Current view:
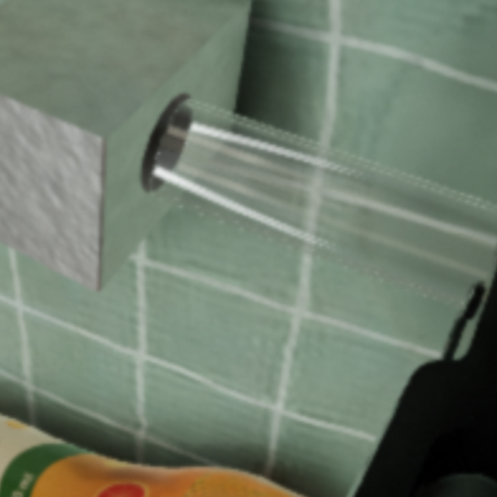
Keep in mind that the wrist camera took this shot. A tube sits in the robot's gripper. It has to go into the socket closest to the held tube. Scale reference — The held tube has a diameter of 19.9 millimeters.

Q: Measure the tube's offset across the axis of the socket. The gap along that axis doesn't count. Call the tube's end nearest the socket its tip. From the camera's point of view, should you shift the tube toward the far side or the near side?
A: The far side

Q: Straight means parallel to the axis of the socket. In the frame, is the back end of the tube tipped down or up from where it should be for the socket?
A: up

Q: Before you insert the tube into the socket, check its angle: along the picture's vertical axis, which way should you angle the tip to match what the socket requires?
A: Up

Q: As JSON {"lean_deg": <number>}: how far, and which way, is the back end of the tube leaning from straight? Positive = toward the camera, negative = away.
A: {"lean_deg": -5}
